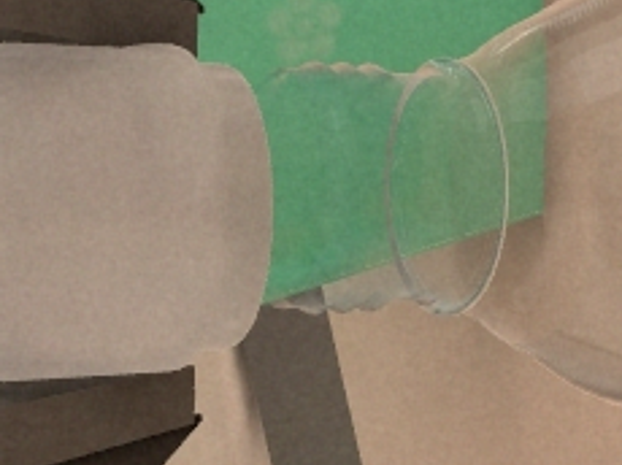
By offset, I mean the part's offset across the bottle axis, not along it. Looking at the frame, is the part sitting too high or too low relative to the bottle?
Too low

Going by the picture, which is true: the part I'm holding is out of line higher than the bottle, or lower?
lower

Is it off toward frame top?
No
